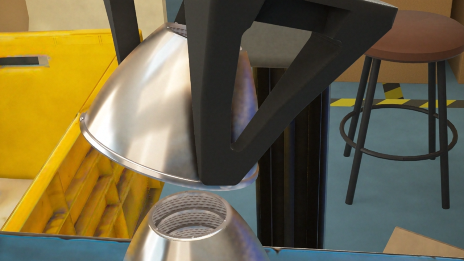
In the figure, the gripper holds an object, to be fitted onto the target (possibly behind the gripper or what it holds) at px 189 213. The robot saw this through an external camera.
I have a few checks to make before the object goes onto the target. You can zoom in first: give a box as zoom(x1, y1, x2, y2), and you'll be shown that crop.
zoom(50, 11, 300, 261)
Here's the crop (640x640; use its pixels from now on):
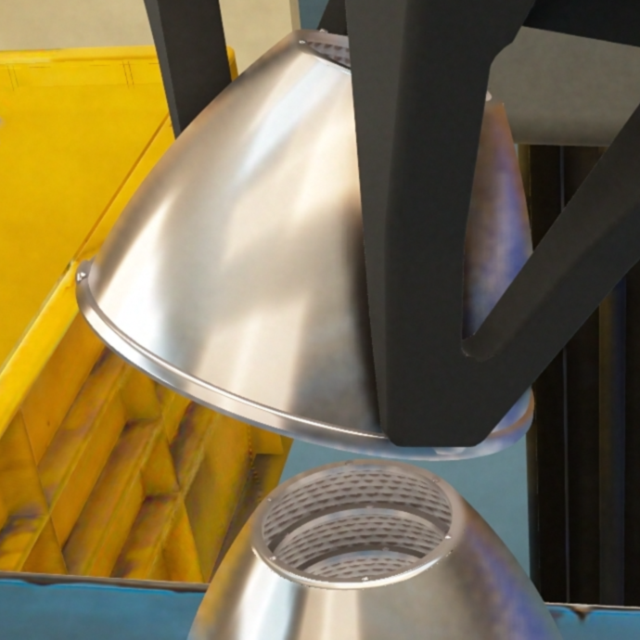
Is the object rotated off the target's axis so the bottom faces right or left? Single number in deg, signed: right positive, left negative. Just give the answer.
-22
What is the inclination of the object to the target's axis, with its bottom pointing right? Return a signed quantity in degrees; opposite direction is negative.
-22
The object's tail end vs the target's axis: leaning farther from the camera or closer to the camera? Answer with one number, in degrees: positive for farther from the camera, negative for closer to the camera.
8
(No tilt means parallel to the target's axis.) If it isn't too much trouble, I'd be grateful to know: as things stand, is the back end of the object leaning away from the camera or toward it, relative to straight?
Away
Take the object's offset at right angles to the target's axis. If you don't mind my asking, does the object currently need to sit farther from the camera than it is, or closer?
closer
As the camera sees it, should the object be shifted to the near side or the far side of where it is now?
the near side
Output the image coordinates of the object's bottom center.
[309, 346]
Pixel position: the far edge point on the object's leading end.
[293, 268]
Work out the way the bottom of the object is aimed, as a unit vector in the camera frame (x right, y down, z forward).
[-0.31, 0.91, 0.29]
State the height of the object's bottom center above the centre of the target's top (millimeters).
20.8
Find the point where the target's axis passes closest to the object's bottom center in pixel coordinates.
[346, 399]
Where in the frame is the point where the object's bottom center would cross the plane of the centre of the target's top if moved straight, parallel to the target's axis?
[321, 460]
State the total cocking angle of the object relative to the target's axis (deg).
23
